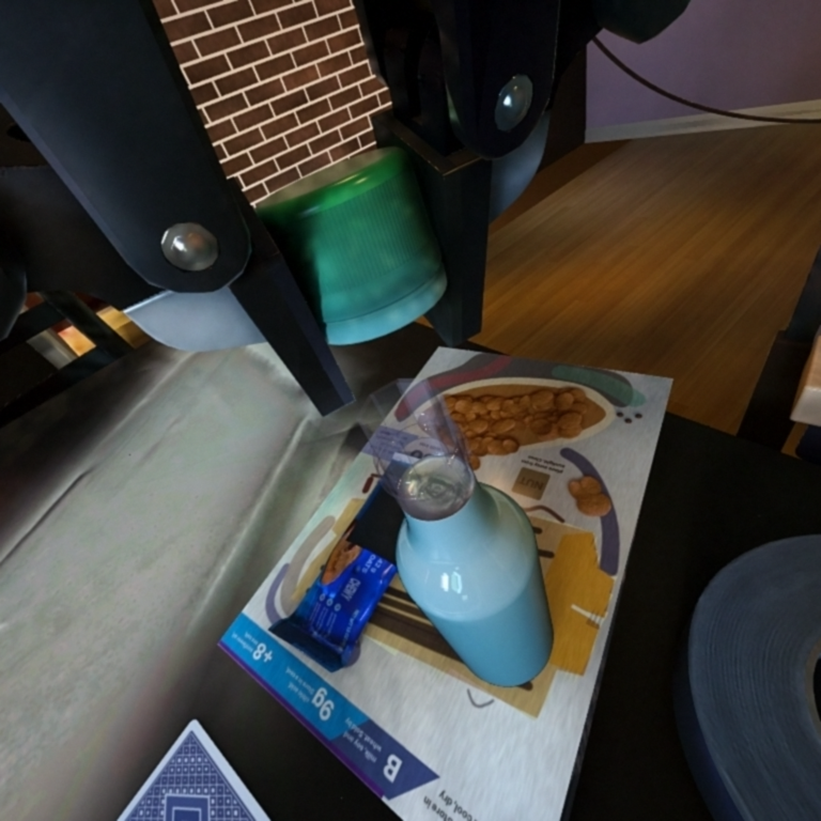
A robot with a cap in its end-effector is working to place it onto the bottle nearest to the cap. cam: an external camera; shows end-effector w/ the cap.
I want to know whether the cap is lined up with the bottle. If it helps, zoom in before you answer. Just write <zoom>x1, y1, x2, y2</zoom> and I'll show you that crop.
<zoom>180, 80, 660, 560</zoom>
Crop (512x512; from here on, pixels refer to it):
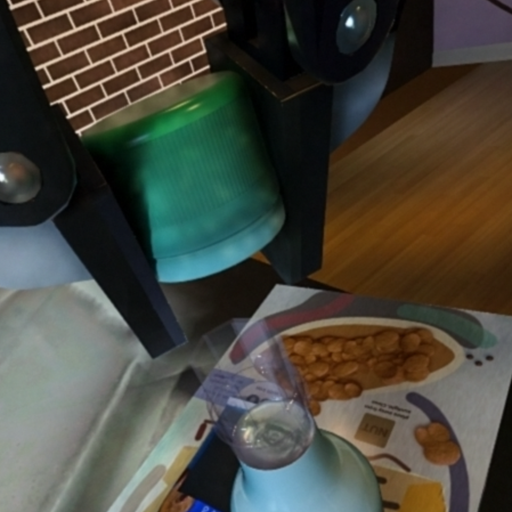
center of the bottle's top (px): (233, 348)
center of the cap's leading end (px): (211, 238)
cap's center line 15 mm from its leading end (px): (173, 145)
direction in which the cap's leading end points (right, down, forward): [0.31, 0.72, 0.62]
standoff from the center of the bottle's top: 26 mm
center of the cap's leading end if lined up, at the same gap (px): (184, 241)
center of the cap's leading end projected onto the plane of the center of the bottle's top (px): (256, 348)
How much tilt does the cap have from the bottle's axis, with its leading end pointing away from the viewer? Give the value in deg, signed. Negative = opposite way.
-3
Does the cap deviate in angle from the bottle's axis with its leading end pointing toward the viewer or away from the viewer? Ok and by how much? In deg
toward, 3°
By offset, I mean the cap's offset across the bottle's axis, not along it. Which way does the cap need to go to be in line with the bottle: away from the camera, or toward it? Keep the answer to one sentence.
It needs to go away from the camera.
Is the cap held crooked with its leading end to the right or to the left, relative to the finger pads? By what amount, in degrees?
0°
